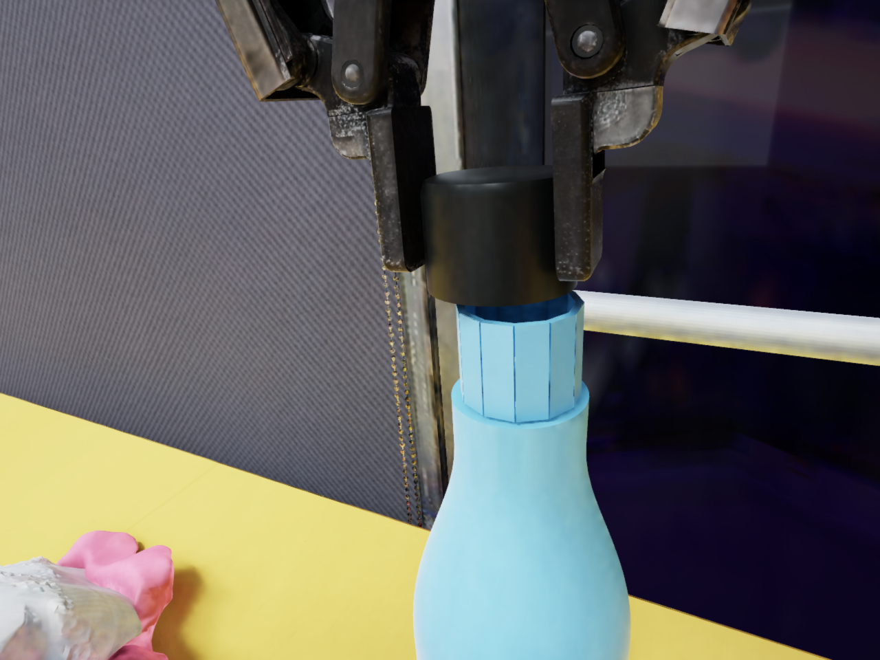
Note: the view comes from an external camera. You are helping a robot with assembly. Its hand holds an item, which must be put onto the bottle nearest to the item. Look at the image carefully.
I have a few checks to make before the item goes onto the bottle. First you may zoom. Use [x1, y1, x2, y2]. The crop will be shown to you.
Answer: [340, 100, 590, 350]
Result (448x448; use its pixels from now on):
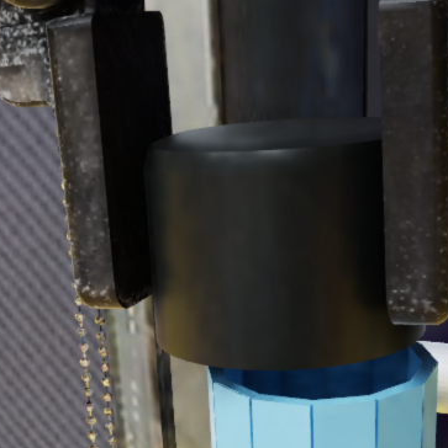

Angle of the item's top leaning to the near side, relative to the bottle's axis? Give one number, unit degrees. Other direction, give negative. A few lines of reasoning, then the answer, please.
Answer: If it were straight, the item would be seen about 71° from end-on
It's seen about 75° from end-on
Its top leans 75 - 71 = 4° to the far side, so its leading end points to the near side
So: -4

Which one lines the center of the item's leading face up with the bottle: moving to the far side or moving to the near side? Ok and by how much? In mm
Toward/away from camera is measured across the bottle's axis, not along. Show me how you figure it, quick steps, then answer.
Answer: Leading end at (289, 331), bottle at (320, 361)
Gap along the axis ≈ 3.6 mm
Pushed straight on, it lands at (289, 355)
Its miss has a component of 6.7 px to the far side
Scale that way ≈ 2.43 px/mm
Offset = 6.7 / 2.43 = 2.8 mm
So: Near side, 2.8 mm

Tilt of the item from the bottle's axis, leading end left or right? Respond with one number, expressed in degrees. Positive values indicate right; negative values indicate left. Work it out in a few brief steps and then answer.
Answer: Leading end at (289, 331)
20 mm back along its center line: (283, 188)
If it were straight, that would be at (285, 189)
The difference has a component of 2.3 px left
At about 7.49 px/mm, that's 2.3 / 7.49 = 0.3 mm
Its top leans asin(0.3 / 20) = 1° that way, so its leading end points right
So: 1

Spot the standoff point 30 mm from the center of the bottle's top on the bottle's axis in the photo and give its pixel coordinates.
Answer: (317, 142)
